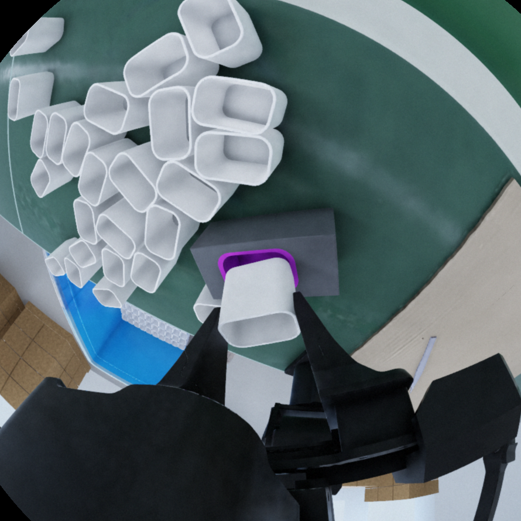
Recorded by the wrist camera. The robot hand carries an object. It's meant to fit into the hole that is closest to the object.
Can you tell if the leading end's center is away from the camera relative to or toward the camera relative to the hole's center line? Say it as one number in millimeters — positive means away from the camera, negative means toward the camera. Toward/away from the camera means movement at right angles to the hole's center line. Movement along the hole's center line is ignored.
-2
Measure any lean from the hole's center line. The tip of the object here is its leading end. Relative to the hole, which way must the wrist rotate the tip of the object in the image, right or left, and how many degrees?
Right, 12.1 degrees
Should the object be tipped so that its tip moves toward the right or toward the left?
Its tip should move toward the right.
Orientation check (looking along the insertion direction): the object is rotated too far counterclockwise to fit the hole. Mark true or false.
True
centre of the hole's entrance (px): [257, 273]
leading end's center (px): [259, 277]
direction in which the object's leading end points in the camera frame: [-0.06, -0.67, 0.74]
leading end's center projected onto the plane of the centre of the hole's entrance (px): [261, 272]
